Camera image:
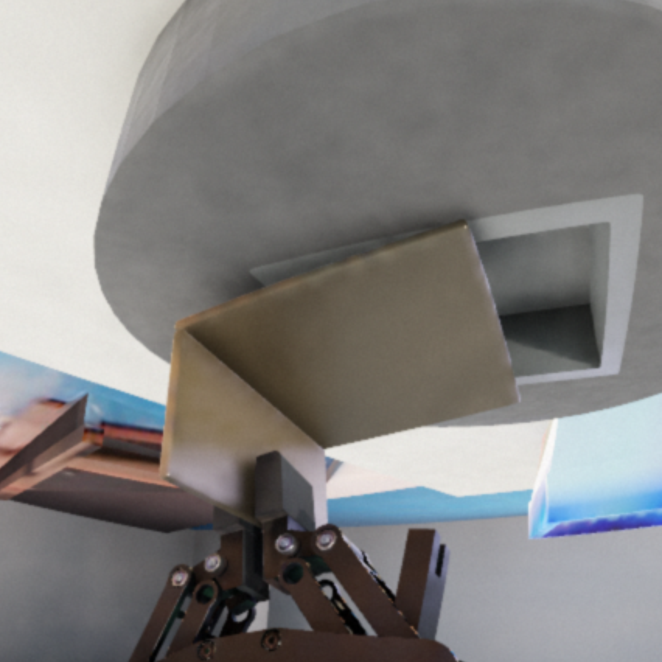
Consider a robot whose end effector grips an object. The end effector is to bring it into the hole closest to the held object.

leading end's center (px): (373, 361)
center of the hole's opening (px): (477, 328)
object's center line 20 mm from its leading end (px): (380, 429)
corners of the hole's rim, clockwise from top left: (290, 279), (610, 221), (600, 367), (396, 390)
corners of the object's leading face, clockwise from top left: (173, 320), (465, 215), (519, 395), (317, 443)
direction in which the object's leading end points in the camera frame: [0.03, -0.88, 0.48]
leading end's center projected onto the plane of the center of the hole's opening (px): (372, 322)
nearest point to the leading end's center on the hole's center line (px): (480, 366)
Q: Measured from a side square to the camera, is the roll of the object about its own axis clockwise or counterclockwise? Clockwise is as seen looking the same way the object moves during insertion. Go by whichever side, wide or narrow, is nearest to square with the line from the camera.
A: counterclockwise
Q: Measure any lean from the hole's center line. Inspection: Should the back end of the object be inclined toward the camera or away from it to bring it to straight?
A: The back end should be inclined 10° away from the camera.
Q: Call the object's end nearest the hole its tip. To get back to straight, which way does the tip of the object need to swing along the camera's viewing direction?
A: Toward the camera
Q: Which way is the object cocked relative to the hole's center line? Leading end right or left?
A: left
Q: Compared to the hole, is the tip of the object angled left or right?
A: Left.
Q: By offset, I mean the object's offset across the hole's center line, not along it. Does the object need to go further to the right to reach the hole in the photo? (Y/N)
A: Y
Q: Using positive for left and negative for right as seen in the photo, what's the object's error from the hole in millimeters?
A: +29.0 mm
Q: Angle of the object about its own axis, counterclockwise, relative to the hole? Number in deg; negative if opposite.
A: 0
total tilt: 12°
